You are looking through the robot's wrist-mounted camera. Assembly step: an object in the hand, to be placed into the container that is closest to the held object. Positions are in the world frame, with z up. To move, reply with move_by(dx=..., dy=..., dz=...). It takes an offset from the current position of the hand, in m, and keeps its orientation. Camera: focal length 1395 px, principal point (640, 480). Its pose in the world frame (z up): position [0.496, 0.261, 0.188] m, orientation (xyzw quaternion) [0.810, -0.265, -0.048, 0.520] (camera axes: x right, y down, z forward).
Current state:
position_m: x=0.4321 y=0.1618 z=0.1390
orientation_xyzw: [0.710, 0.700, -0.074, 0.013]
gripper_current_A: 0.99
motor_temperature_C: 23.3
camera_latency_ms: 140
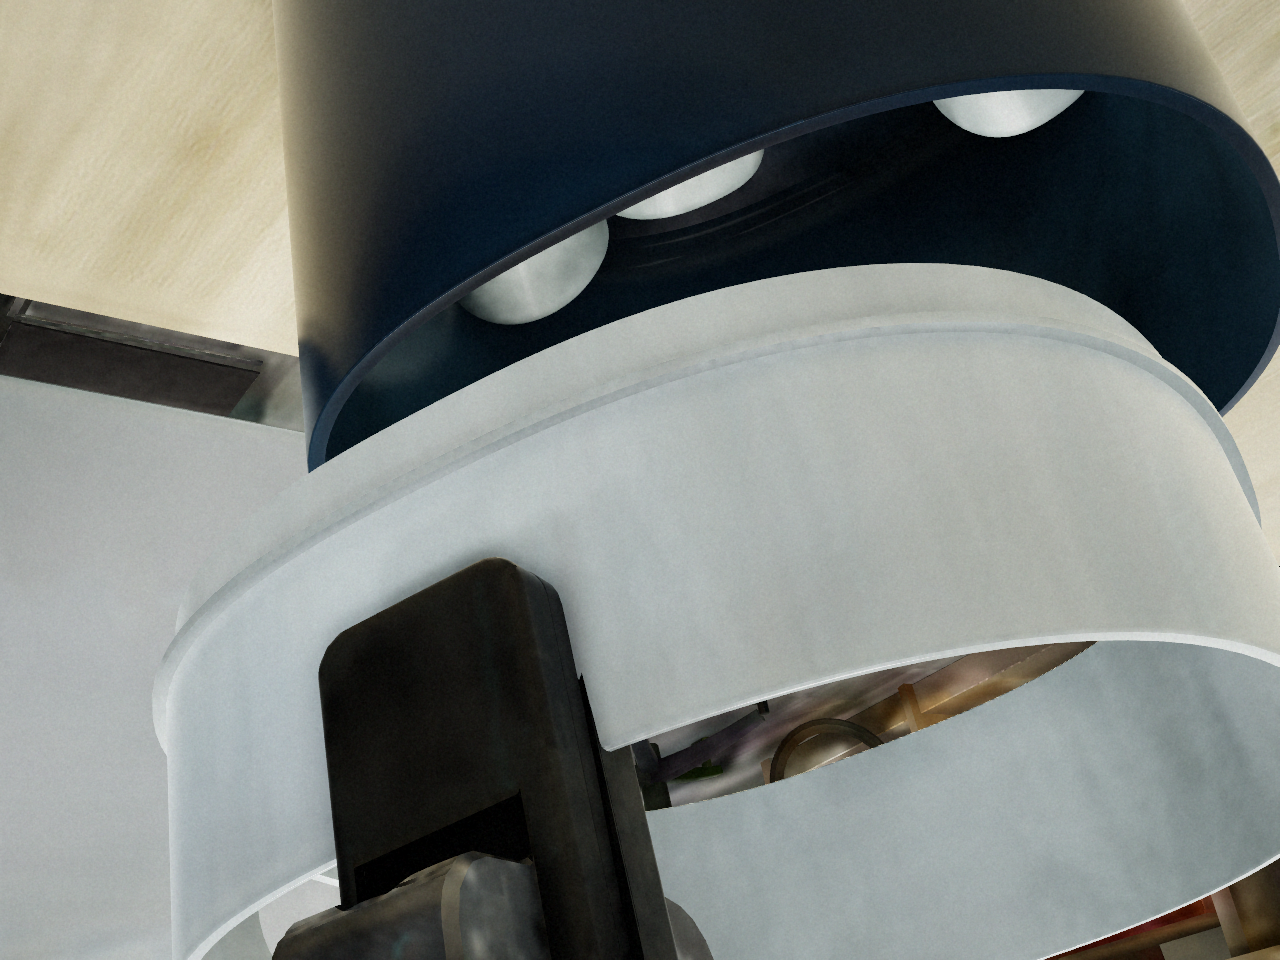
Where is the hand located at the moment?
x=0.4321 y=0.1618 z=0.1390

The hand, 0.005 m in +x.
move_by(dx=0.0050, dy=0.0000, dz=0.0000)
